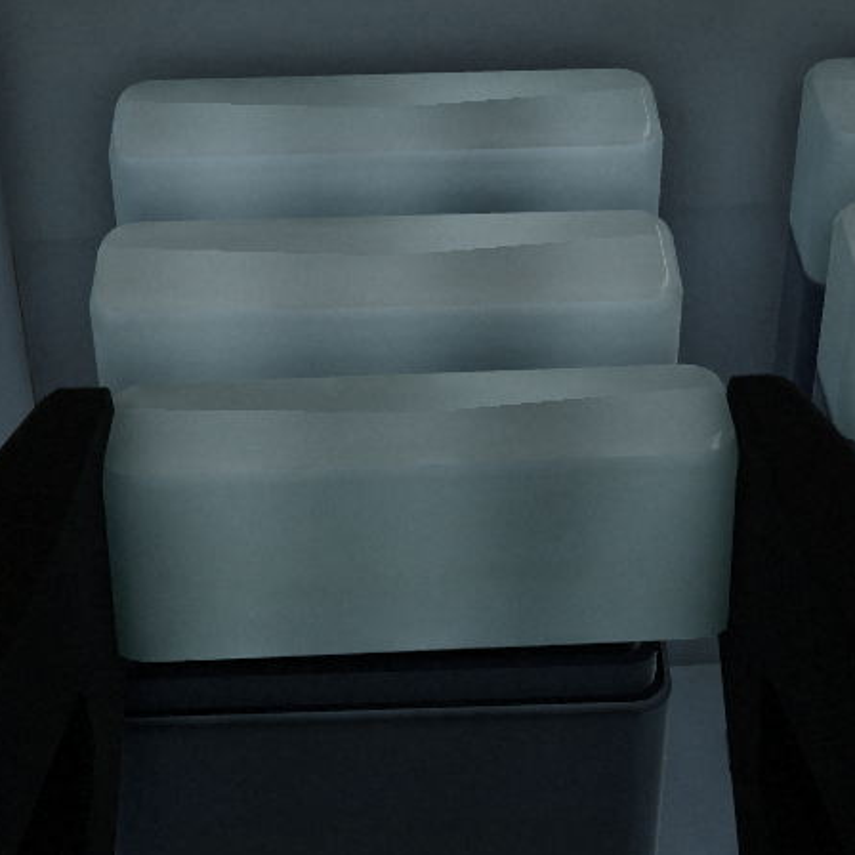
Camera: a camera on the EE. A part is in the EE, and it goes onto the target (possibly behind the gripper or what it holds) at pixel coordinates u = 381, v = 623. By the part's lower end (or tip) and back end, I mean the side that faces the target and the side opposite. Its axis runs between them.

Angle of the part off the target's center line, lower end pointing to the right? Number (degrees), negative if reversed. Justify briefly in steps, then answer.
Lower end at [422, 601]
10 mm back along its center line: [418, 445]
If it were straight, that would be at [422, 465]
The difference has a component of 2.8 px to the left
At about 19.86 px/mm, that's 2.8 / 19.86 = 0.1 mm
Its back end leans asin(0.1 / 10) = 1° that way, so its lower end points to the right
Answer: 1

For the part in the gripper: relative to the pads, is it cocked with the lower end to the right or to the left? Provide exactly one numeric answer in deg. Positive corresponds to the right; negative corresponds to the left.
1

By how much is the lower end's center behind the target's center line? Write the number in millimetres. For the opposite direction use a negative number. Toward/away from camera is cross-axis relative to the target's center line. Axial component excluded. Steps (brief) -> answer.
Lower end at [422, 601], target at [381, 623]
Gap along the axis ≈ 5.6 mm
Pushed straight on, it lands at [423, 671]
Its miss has a component of 48.2 px toward the viewer
Scale that way ≈ 14.68 px/mm
Offset = 48.2 / 14.68 = 3.3 mm
Answer: -3.3

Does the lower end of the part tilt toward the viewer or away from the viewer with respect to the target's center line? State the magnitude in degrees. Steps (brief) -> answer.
If it were straight, the part would be seen about 41° from end-on
It's seen about 49° from end-on
Its back end leans 49 - 41 = 8° away from the viewer, so its lower end points toward the viewer
Answer: Toward, 8°

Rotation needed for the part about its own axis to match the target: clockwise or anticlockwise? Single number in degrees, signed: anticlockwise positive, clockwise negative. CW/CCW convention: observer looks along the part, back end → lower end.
0

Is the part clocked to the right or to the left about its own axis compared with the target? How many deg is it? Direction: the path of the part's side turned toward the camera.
0°

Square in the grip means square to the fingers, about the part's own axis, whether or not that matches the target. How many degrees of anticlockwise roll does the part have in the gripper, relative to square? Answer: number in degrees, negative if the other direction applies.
1
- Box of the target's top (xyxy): [102, 570, 653, 680]
